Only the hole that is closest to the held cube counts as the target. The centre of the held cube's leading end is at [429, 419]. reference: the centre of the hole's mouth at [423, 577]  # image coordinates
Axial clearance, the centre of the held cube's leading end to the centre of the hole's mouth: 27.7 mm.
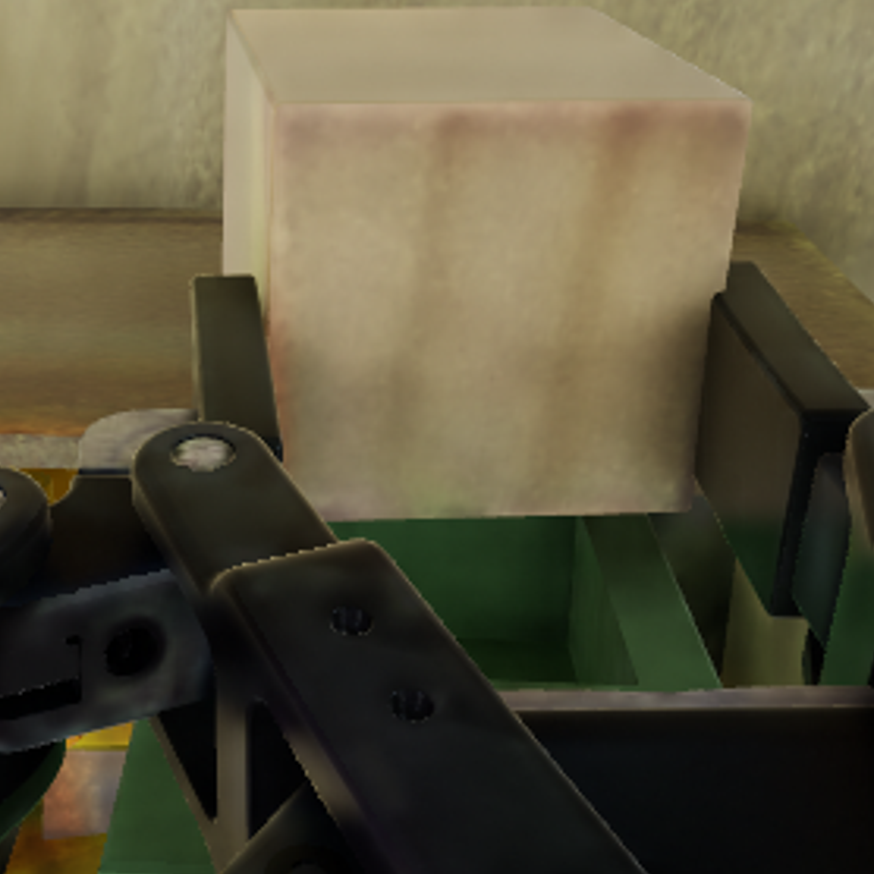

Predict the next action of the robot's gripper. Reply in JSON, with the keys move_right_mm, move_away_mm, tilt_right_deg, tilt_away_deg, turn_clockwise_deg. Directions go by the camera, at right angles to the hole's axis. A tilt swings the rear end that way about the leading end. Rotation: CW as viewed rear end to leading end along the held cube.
{"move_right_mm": 0.1, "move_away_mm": 11.7, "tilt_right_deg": -2, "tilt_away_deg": 3, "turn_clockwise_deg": 9}

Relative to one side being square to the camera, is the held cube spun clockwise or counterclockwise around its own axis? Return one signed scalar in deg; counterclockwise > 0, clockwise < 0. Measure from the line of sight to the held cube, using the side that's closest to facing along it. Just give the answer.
+14

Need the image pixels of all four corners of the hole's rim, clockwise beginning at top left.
[256, 493], [578, 503], [639, 686], [231, 669]

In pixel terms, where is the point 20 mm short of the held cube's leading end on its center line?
[440, 267]

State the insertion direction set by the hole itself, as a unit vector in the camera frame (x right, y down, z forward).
[0.01, 0.94, 0.33]

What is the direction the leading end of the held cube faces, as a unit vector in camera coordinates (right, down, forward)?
[0.00, 0.92, 0.40]

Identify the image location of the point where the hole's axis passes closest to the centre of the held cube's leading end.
[431, 388]

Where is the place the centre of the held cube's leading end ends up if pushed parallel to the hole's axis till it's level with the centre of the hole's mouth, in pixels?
[420, 618]
